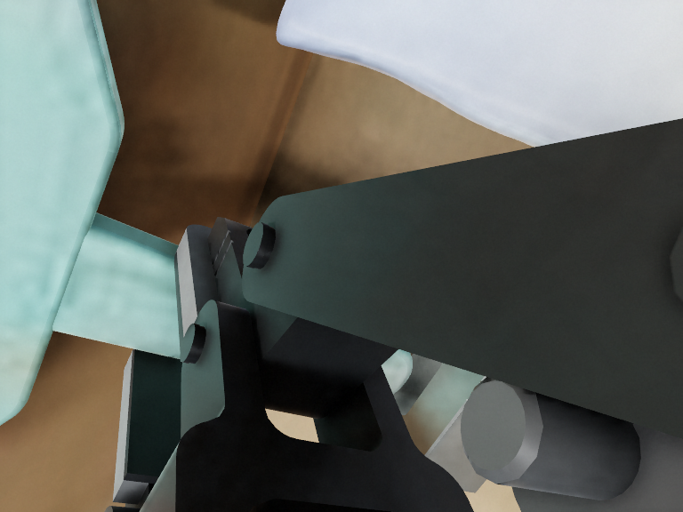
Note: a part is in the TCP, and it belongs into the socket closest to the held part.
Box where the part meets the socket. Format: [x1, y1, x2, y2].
[350, 330, 480, 460]
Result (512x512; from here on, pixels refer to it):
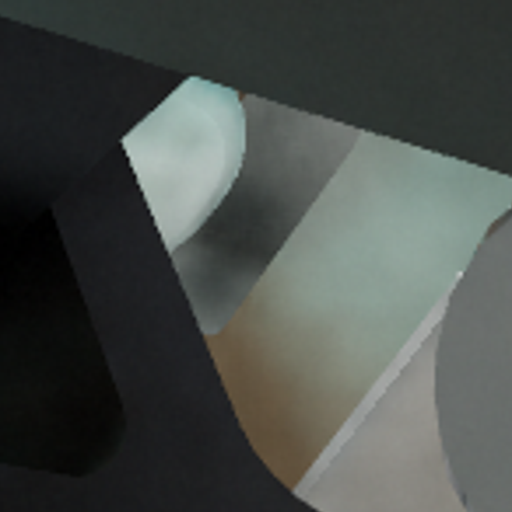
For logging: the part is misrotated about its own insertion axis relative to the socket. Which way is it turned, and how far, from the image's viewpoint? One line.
counterclockwise 4 degrees
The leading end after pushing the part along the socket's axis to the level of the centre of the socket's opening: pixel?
(238,174)
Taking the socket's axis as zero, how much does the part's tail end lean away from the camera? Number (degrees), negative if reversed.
-2
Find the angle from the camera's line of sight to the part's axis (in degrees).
55 degrees
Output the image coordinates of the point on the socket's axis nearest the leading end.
(223,167)
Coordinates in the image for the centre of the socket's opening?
(258,176)
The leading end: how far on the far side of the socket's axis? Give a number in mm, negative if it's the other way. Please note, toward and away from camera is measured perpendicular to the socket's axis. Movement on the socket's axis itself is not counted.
2.2
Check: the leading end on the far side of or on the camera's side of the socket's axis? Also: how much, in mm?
far side, 2.2 mm
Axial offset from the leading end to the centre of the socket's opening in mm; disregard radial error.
2.8 mm
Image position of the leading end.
(204,165)
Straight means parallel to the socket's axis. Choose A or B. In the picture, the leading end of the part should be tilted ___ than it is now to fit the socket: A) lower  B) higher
B
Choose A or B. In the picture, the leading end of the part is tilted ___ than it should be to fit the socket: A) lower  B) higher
A
